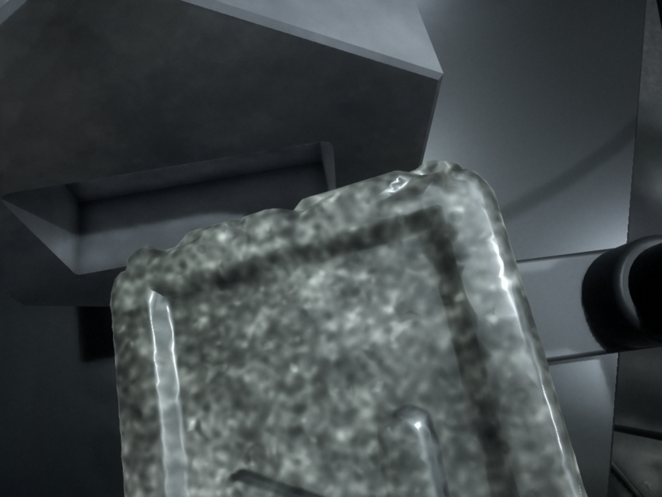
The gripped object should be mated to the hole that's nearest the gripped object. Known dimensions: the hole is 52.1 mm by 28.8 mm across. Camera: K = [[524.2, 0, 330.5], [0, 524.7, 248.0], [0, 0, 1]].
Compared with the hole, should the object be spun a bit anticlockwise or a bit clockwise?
clockwise

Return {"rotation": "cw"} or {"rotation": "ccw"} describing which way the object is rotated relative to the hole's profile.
{"rotation": "ccw"}

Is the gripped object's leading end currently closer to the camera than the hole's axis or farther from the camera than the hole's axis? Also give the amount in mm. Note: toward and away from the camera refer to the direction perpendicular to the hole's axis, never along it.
13 mm closer

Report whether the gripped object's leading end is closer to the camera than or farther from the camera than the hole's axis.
Closer

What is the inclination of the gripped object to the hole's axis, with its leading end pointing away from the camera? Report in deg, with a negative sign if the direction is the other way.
-9

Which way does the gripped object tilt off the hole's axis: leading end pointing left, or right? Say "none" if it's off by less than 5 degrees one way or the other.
none
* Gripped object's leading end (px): [306, 226]
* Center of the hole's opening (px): [191, 215]
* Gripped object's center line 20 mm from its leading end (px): [334, 360]
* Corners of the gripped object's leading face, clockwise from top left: [119, 243], [445, 140], [456, 212], [216, 281]
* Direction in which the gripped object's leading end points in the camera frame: [-0.20, -0.93, 0.30]
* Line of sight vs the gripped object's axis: 70 degrees
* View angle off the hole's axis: 58 degrees
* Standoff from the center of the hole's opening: 12 mm
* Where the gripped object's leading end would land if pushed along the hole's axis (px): [293, 159]
